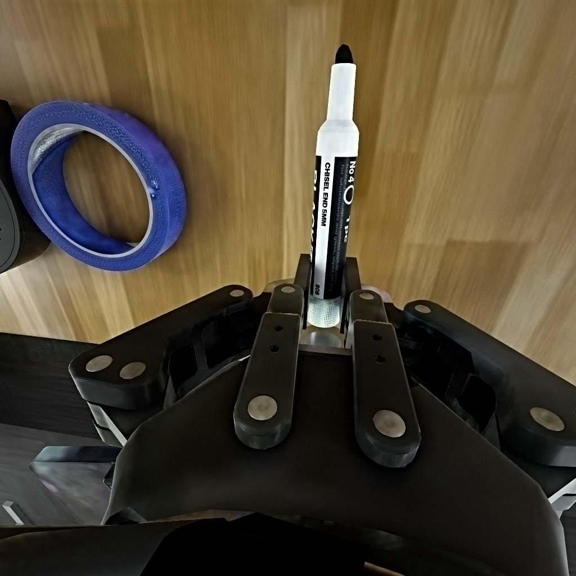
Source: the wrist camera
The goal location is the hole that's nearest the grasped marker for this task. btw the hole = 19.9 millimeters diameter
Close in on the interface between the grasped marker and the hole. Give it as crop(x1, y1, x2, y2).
crop(220, 190, 420, 390)
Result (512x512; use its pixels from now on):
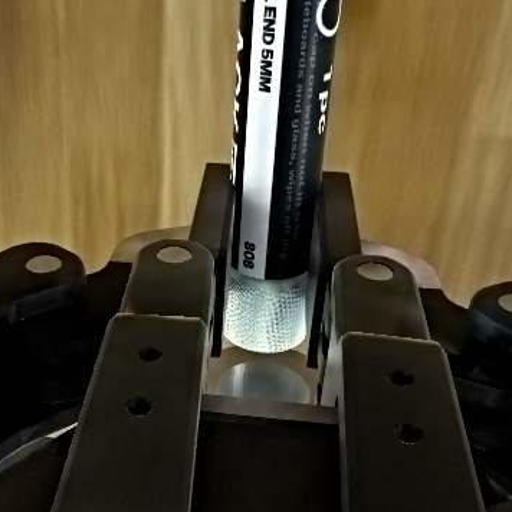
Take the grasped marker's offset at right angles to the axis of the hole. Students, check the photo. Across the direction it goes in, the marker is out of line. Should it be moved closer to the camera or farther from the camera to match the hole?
Closer
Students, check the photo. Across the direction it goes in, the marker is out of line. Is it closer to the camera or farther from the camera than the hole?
Farther
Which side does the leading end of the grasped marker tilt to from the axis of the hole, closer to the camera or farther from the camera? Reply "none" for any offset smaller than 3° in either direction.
none
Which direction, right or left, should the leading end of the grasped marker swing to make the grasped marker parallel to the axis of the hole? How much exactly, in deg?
1° right
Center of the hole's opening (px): (262, 390)
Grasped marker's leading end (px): (263, 328)
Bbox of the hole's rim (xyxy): [216, 361, 310, 422]
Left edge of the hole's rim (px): (215, 386)
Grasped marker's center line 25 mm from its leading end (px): (271, 222)
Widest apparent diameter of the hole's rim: 94 px
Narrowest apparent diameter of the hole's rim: 60 px
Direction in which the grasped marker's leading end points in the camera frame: [-0.01, 0.88, 0.47]
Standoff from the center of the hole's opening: 11.3 mm
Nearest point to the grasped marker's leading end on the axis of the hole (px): (265, 346)
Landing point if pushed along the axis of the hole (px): (260, 371)
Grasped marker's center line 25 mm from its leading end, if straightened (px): (269, 223)
